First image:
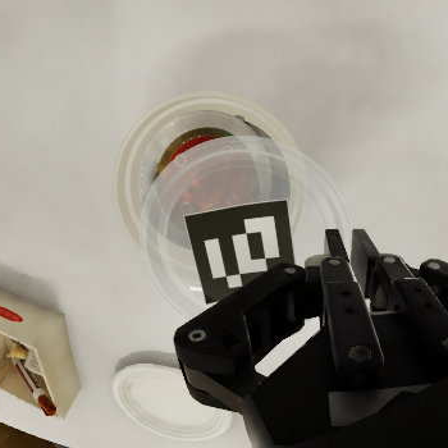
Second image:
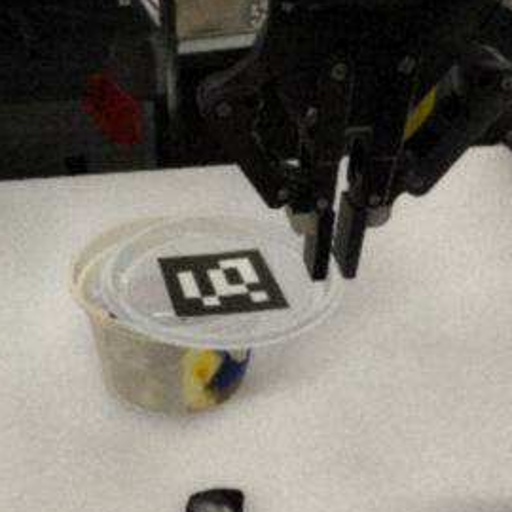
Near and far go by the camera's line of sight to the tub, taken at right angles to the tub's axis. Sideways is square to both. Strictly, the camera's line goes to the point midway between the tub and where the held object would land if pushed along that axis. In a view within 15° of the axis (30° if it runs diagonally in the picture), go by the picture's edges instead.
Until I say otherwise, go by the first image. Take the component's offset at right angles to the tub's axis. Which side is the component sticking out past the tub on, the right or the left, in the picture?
right
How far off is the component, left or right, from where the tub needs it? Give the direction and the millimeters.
32.6 mm right
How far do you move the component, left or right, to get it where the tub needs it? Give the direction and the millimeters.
32.6 mm left
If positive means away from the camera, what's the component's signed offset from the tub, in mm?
+13.3 mm
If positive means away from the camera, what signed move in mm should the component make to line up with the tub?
-13.3 mm
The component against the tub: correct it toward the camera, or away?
toward the camera
